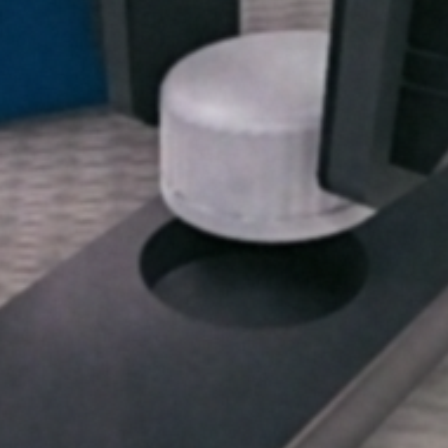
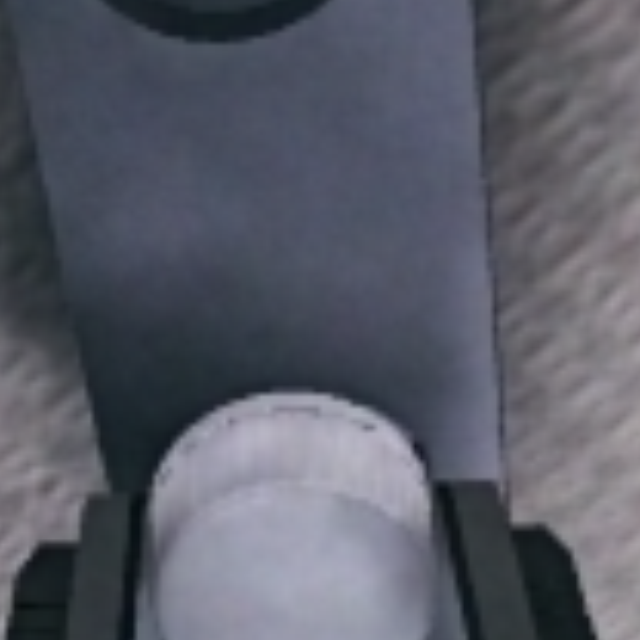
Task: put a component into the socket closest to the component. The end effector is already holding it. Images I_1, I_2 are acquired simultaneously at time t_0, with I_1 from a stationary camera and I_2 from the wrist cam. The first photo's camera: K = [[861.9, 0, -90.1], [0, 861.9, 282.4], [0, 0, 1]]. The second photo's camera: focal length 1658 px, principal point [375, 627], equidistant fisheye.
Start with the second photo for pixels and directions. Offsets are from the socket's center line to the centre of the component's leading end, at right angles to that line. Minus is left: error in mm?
-1.9 mm
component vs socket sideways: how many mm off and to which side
1.9 mm, left
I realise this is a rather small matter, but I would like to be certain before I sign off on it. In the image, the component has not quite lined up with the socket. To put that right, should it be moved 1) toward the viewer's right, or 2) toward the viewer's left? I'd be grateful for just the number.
1
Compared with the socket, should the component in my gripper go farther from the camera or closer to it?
It should go farther from the camera.
